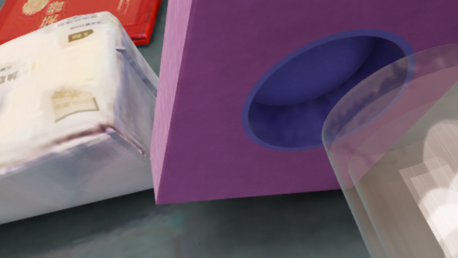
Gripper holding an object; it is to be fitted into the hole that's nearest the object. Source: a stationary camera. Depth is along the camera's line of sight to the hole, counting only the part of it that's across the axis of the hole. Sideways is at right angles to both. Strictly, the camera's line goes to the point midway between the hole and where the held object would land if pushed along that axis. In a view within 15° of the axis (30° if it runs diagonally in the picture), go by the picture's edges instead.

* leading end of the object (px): (403, 109)
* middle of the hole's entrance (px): (326, 101)
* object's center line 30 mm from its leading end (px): (445, 175)
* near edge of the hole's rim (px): (294, 56)
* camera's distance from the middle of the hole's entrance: 16.7 cm
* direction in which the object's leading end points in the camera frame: [-0.18, -0.81, 0.56]
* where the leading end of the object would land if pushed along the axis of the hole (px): (385, 80)
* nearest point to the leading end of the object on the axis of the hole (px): (340, 130)
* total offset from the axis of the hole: 0.0251 m
